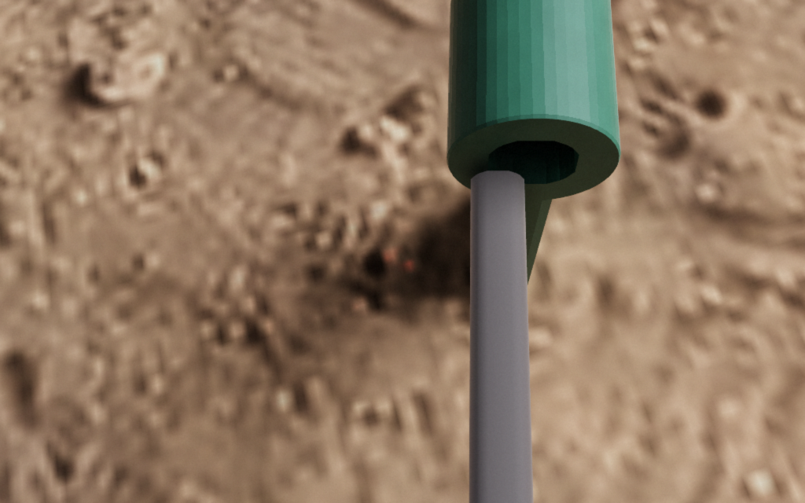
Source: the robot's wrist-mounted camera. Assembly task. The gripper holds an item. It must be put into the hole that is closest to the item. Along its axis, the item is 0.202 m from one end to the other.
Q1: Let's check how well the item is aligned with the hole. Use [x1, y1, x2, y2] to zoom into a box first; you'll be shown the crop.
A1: [350, 70, 650, 370]
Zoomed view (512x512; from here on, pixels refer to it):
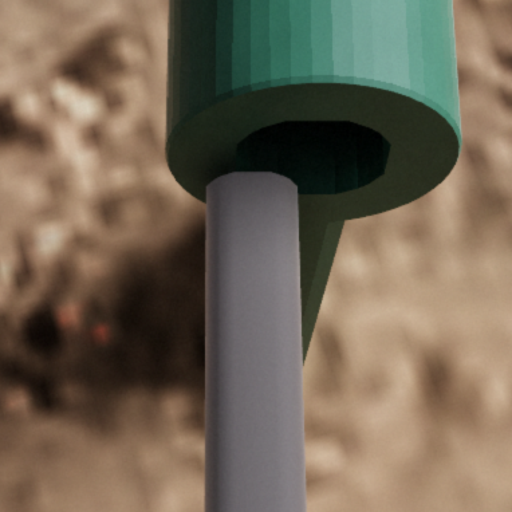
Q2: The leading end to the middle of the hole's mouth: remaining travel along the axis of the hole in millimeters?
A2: 1.4 mm
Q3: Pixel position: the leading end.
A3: [251, 196]
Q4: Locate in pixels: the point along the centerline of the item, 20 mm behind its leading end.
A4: [253, 372]
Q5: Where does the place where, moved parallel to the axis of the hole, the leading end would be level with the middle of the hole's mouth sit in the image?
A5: [251, 184]
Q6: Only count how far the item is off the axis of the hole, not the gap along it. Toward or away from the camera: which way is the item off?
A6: Away from the camera
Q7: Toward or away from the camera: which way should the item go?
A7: Toward the camera
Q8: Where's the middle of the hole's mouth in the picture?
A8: [311, 159]
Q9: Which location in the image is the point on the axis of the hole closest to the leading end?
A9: [311, 171]
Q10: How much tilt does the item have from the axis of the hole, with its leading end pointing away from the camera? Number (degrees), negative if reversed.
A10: 4
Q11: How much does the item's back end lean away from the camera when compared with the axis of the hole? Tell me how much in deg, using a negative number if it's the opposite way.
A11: -4
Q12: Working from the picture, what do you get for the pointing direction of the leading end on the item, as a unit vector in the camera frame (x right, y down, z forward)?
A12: [0.04, -0.89, 0.45]
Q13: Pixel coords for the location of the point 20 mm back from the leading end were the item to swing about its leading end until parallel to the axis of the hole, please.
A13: [251, 377]
